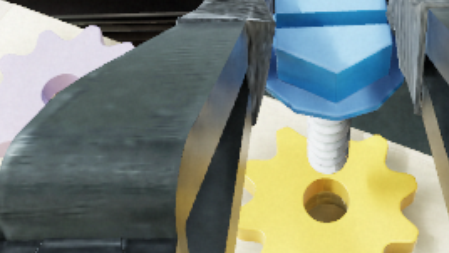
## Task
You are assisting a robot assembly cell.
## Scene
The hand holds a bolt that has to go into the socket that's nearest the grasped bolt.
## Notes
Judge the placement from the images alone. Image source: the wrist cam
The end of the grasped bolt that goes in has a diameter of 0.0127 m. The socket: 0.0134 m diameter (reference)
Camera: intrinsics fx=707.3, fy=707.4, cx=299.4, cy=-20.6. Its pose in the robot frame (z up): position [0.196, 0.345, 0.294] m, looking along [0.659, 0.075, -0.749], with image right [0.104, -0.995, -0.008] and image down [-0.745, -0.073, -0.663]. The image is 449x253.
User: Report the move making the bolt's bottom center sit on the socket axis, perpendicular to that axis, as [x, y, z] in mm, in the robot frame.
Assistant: [-4.2, -0.1, 0.0]

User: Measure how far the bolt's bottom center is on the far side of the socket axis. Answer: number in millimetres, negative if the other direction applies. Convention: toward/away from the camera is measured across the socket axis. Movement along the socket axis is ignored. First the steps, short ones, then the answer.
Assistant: Bottom at (328, 155), socket at (326, 199)
Gap along the axis ≈ 18.7 mm
Pushed straight in, it lands at (326, 186)
Its miss has a component of 13.7 px away from the camera
Scale that way ≈ 3.26 px/mm
Offset = 13.7 / 3.26 = 4.2 mm
Answer: 4.2

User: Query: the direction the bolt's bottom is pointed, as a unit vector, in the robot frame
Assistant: [-0.01, -0.01, -1.00]

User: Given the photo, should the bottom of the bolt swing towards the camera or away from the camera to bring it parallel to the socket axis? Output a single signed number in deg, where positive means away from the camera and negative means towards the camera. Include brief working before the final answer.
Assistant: If it were straight, the bolt would be seen about 28° from end-on
It's seen about 28° from end-on
Its upper end leans 28 - 28 = 0°
Answer: 0
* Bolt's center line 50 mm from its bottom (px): (331, 44)
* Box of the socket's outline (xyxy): [303, 178, 349, 222]
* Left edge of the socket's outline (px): (302, 198)
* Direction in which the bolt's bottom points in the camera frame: [0.02, 0.67, 0.74]
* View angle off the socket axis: 24 degrees
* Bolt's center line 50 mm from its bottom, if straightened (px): (333, 46)
